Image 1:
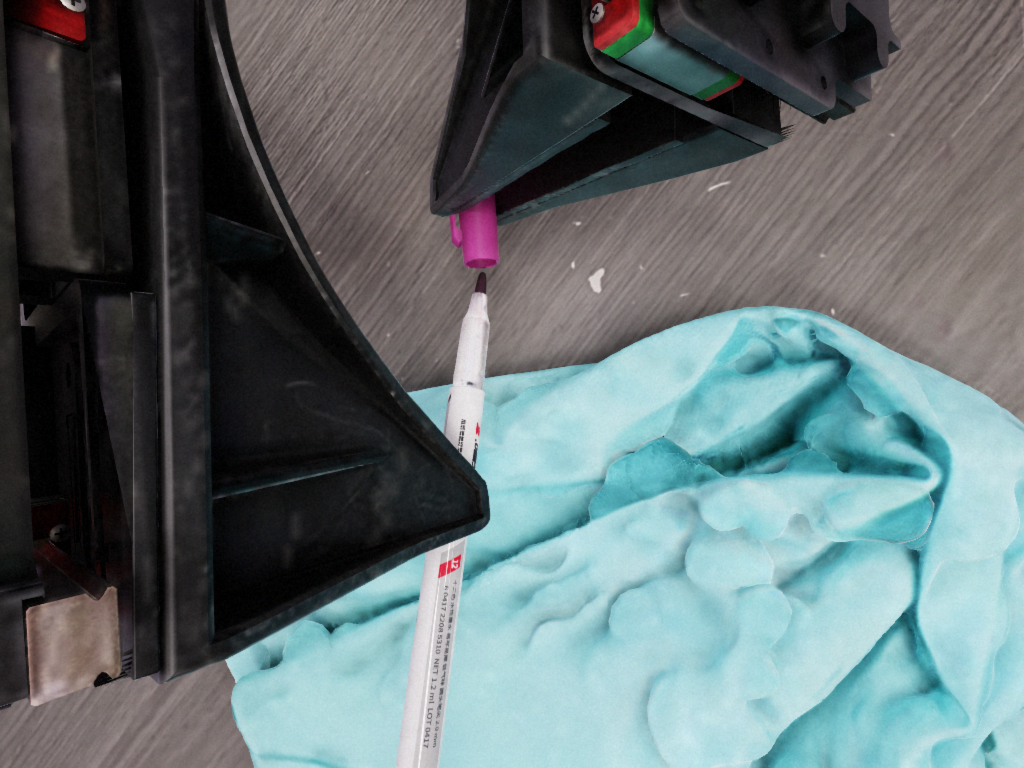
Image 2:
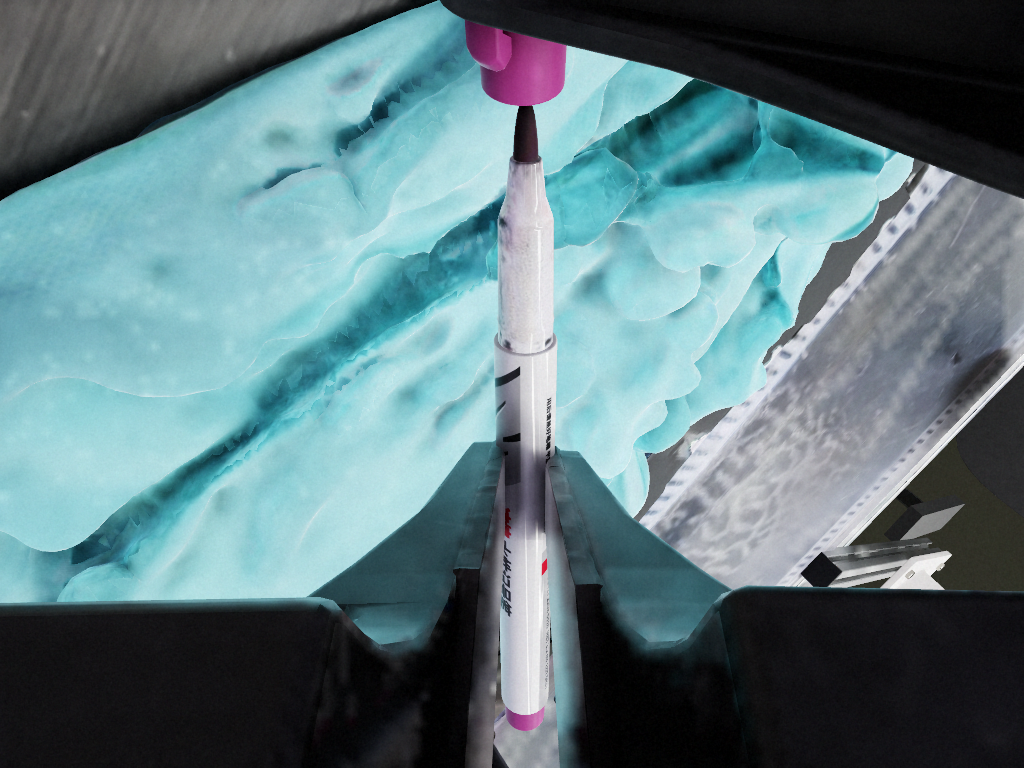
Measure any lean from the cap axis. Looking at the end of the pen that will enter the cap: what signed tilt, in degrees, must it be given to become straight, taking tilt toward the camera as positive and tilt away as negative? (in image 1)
11.1°

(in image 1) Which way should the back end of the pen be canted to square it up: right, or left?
It should be canted right.

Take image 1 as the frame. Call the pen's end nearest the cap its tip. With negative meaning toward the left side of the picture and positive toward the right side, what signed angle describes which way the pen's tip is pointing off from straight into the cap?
+11.1°
